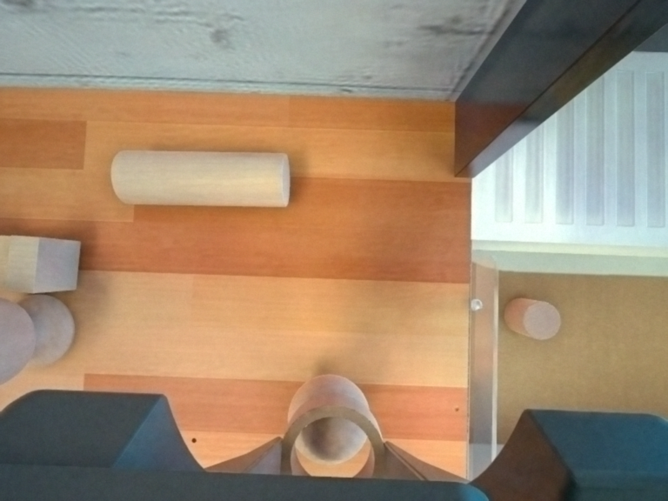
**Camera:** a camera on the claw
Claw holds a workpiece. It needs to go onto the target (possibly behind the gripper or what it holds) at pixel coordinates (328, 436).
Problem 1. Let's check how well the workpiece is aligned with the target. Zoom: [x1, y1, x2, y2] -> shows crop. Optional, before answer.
[280, 341, 440, 501]
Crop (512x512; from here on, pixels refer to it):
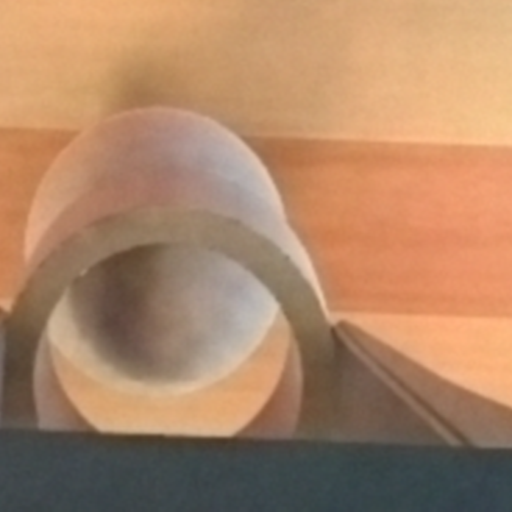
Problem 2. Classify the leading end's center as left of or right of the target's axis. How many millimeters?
Right, 2 mm
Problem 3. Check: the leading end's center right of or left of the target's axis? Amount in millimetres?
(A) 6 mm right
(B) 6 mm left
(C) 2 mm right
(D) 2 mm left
C
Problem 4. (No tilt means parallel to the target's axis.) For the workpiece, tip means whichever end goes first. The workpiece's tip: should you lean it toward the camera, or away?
toward
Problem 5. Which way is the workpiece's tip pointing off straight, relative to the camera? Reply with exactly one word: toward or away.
away
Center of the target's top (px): (154,304)
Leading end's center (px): (168,326)
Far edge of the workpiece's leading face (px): (163,490)
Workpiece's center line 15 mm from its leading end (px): (168,380)
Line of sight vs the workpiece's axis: 23°
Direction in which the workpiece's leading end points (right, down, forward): [0.00, 0.09, 1.00]
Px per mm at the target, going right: 7.2
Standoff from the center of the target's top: 7 mm
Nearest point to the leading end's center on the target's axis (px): (152,328)
